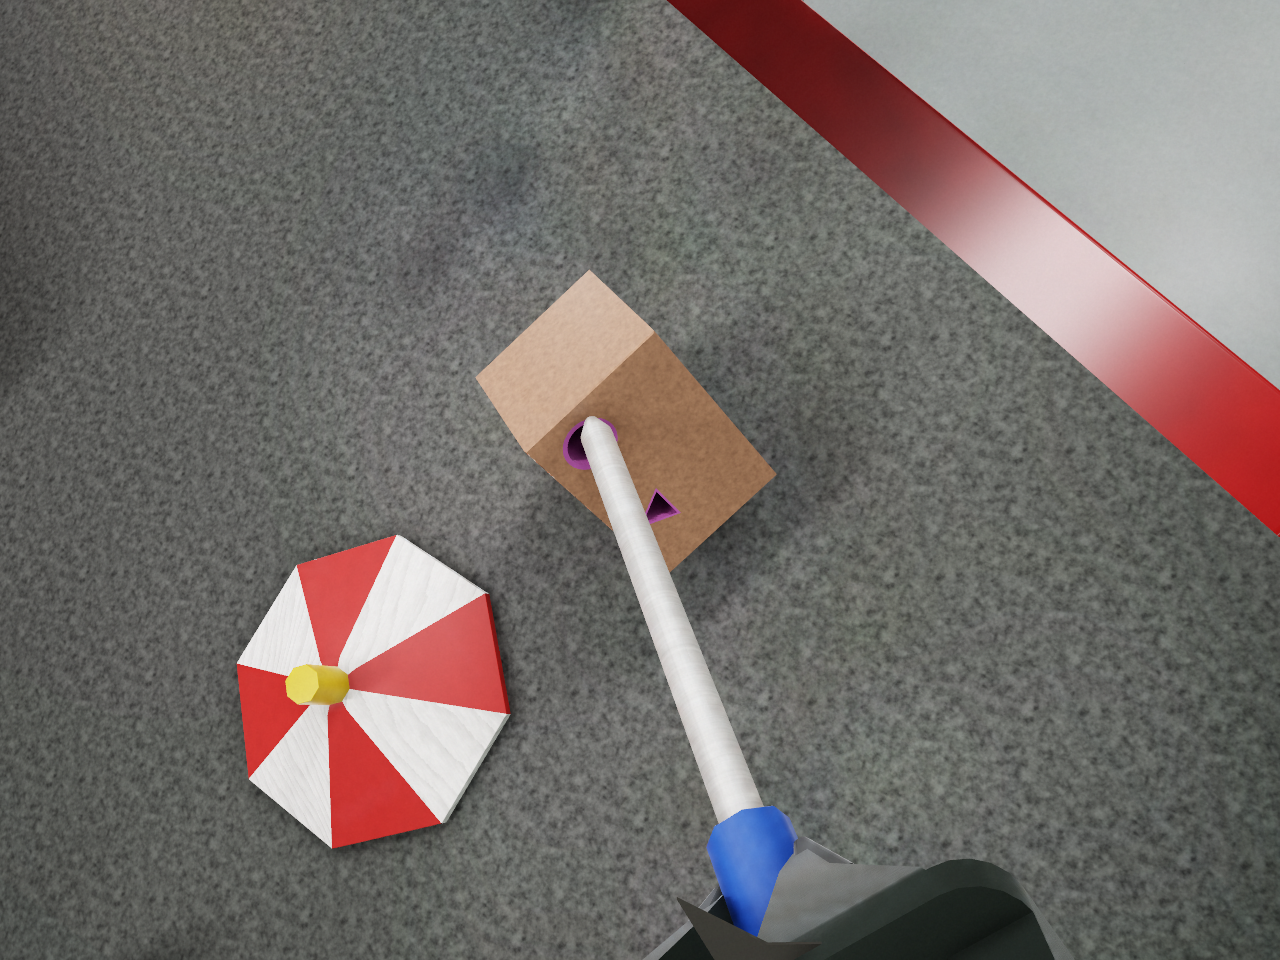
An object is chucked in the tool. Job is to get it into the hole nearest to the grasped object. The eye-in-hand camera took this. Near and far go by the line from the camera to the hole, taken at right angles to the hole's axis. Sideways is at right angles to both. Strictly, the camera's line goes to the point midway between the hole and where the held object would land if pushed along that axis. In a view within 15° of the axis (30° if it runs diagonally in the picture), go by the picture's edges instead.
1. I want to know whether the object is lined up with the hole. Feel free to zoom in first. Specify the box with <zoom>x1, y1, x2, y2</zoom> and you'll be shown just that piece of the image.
<zoom>510, 330, 690, 510</zoom>
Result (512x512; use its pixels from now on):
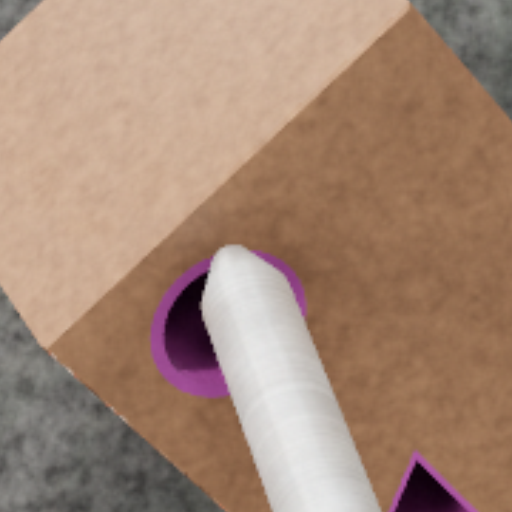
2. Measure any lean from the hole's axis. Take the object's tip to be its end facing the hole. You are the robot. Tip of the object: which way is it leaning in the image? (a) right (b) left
a
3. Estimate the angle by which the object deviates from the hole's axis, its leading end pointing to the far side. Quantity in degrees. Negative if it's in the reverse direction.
-0.5
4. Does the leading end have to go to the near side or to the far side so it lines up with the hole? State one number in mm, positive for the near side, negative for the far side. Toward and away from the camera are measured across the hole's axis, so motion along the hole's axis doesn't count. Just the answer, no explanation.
-7.7
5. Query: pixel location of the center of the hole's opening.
(228, 324)
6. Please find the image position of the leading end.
(230, 260)
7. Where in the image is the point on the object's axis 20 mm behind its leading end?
(277, 382)
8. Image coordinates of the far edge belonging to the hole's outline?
(263, 367)
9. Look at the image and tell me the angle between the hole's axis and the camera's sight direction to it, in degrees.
36.8
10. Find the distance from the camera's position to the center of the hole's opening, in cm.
29.3 cm
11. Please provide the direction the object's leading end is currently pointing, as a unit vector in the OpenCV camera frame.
[-0.25, -0.61, 0.75]
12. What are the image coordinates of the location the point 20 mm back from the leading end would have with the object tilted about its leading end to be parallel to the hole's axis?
(309, 358)
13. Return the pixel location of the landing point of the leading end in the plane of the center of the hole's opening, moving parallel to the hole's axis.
(222, 250)
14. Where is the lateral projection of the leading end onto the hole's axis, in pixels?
(236, 334)
